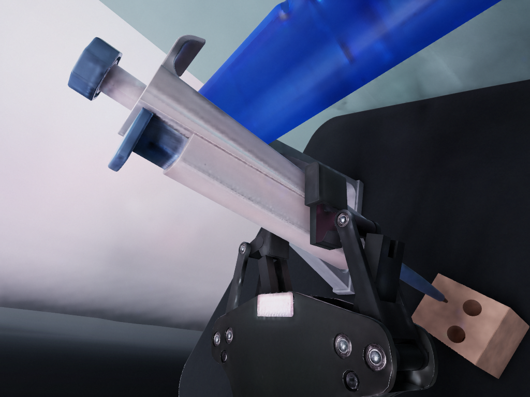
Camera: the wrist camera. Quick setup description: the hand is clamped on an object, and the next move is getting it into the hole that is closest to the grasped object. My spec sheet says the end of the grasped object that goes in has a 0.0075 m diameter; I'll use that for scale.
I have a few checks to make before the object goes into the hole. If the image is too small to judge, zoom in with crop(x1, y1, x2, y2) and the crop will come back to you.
crop(420, 250, 520, 350)
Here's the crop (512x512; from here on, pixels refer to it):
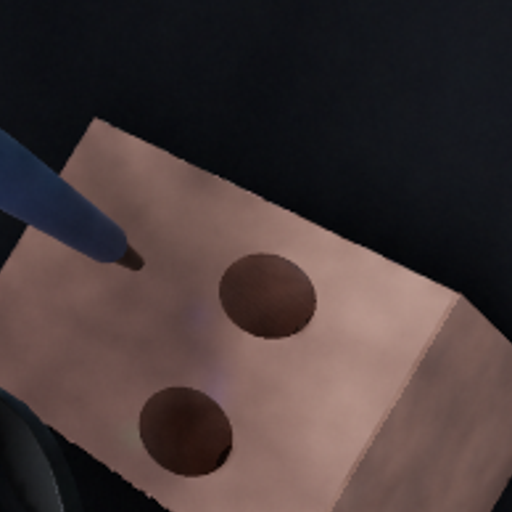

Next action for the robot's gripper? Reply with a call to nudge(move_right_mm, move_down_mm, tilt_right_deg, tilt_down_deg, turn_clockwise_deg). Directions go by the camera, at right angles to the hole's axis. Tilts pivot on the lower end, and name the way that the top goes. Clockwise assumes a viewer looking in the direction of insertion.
nudge(7.5, -2.5, 1, -1, 0)

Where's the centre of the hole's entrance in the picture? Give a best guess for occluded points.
(266, 295)

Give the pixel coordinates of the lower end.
(134, 261)

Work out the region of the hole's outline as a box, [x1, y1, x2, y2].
[219, 253, 316, 338]

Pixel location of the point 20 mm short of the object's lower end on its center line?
(65, 215)

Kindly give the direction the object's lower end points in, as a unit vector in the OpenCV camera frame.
[0.74, 0.47, 0.47]

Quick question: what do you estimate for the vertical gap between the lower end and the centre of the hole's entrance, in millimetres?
30 mm

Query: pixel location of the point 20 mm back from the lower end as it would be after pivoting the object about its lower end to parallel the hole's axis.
(67, 210)

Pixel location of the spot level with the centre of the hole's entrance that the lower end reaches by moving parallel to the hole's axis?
(222, 329)

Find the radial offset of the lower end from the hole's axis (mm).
8 mm
